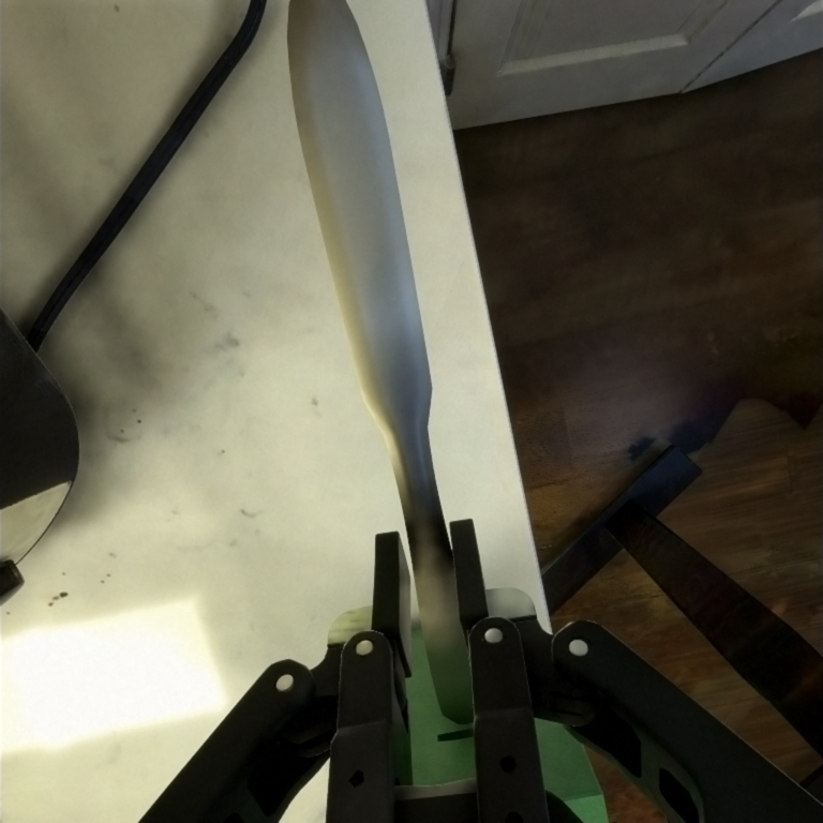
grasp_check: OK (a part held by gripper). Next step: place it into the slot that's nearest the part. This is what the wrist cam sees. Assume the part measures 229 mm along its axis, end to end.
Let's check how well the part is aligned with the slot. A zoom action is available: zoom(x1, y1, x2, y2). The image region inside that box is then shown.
zoom(320, 540, 540, 760)
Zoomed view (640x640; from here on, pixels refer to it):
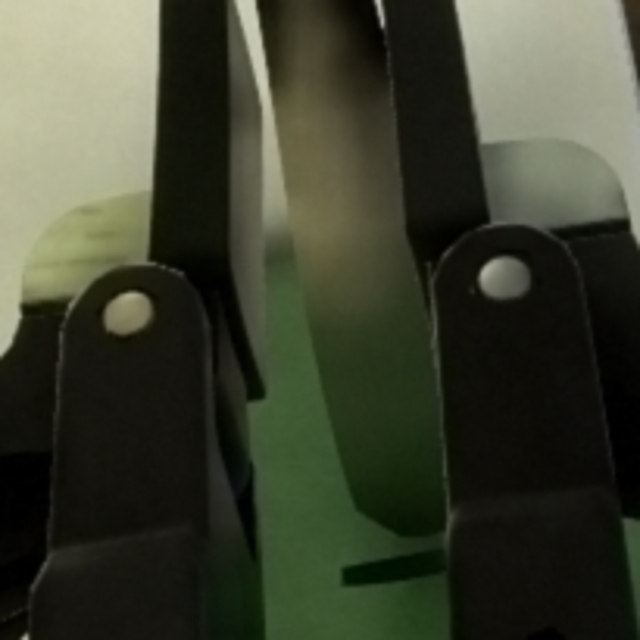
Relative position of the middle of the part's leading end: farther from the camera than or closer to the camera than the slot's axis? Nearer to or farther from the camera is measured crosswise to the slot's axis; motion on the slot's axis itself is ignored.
Farther
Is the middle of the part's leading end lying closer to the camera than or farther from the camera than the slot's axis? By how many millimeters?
Farther, 4.9 mm
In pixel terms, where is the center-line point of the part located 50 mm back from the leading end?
[361, 226]
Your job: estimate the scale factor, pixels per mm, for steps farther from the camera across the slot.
5.8
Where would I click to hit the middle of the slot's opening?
[413, 566]
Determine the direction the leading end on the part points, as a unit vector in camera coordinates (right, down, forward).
[0.18, 0.90, 0.39]
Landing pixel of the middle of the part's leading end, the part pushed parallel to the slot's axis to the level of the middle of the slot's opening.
[425, 534]
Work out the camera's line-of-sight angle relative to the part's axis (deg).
38 degrees
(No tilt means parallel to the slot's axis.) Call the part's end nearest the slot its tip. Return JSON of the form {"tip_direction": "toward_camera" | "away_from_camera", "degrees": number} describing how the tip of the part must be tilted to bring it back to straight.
{"tip_direction": "toward_camera", "degrees": 15}
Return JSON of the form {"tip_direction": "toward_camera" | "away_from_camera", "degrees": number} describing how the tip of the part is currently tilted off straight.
{"tip_direction": "away_from_camera", "degrees": 15}
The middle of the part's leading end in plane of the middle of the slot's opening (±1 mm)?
Yes
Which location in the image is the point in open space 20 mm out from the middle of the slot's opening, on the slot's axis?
[381, 419]
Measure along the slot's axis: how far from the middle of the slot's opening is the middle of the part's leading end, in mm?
1.0 mm
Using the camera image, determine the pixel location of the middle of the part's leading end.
[424, 527]
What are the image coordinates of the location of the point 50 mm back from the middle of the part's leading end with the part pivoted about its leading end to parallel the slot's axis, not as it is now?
[344, 161]
